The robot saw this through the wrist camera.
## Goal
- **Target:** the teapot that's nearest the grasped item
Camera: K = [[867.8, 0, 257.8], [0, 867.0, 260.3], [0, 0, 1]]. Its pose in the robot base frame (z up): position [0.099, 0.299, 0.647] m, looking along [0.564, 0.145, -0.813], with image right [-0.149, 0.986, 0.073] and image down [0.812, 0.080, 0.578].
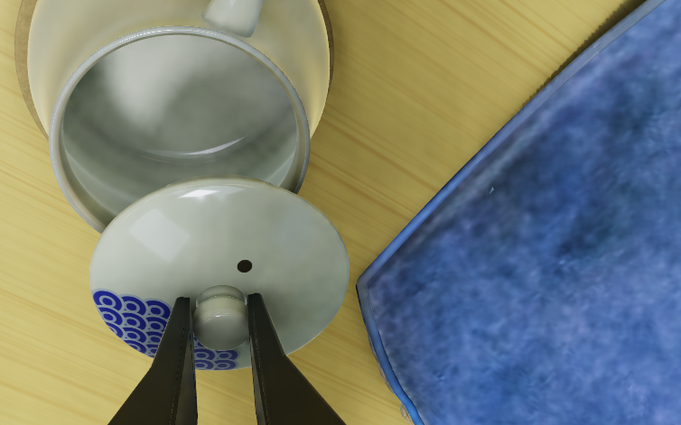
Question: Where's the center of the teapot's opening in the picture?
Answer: [181, 152]
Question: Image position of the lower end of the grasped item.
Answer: [219, 253]
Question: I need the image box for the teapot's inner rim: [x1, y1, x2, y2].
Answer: [57, 36, 302, 252]
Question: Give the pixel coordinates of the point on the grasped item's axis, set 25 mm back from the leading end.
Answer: [222, 324]
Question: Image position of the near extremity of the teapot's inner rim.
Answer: [175, 34]
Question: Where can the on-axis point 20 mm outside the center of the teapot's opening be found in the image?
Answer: [181, 196]
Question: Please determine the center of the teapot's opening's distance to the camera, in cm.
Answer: 21.0 cm
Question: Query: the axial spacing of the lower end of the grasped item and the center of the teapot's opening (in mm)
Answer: 3.7 mm
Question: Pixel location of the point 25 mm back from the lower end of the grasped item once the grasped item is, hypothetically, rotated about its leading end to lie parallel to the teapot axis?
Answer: [223, 315]
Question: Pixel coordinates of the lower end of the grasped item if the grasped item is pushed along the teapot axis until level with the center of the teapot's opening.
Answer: [218, 245]
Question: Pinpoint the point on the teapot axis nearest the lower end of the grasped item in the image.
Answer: [181, 160]
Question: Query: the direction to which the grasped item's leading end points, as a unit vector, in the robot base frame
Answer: [-0.11, -0.01, -0.99]
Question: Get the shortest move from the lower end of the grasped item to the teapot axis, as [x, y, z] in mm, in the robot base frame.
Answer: [-25.7, -12.2, 0.0]
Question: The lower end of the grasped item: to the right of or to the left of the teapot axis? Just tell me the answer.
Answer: right
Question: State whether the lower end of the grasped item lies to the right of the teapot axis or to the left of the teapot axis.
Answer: right
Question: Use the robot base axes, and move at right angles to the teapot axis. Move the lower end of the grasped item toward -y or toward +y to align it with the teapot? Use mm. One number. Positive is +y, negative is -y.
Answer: -12.2
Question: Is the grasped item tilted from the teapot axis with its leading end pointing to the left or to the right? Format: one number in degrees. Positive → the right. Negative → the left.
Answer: 1
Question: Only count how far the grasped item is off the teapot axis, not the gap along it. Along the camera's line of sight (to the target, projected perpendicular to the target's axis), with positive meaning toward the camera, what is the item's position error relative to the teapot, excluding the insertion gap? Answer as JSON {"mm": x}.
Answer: {"mm": -27.2}
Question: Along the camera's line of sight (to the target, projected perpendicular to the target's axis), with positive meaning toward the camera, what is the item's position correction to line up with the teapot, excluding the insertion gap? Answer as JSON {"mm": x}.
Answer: {"mm": 27.2}
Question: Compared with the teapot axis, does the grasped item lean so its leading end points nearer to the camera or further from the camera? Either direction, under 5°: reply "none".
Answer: nearer
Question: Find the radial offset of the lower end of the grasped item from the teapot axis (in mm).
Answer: 28.5 mm
